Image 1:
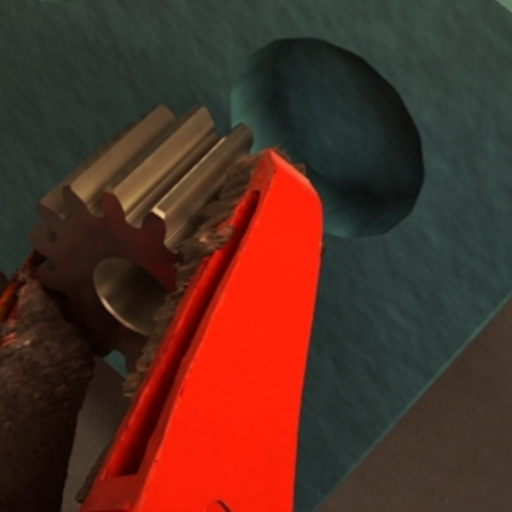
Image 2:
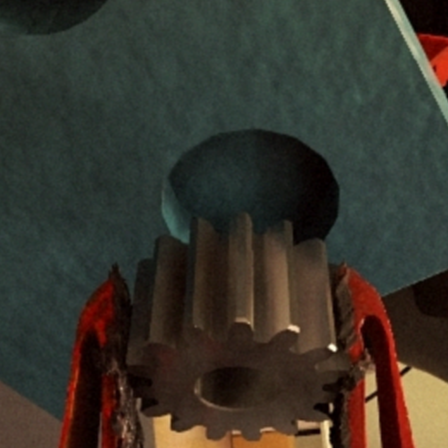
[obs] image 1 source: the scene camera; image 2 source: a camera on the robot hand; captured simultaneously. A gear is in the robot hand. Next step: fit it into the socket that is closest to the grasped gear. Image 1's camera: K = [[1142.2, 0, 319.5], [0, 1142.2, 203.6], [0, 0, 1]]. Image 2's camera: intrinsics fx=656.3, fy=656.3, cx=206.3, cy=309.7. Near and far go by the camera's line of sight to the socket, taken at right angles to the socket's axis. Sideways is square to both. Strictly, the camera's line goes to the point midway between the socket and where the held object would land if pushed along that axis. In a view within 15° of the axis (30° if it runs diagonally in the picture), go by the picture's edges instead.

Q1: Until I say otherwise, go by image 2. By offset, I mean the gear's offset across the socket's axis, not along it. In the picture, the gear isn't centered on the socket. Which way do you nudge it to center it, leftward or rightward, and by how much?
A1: Rightward, 2.6 mm
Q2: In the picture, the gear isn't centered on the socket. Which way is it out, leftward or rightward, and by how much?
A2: Leftward, 2.6 mm
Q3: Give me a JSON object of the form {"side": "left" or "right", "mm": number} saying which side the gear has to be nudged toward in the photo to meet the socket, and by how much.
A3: {"side": "right", "mm": 2.6}
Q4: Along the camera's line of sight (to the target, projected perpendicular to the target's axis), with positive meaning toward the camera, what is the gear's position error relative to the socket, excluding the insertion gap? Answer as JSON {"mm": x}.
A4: {"mm": 2.7}
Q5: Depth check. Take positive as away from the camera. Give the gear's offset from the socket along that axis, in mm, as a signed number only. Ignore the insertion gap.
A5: -2.7
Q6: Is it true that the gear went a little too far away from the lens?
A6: No
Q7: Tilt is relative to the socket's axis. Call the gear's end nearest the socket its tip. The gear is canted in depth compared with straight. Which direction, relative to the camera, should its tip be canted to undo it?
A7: Away from the camera
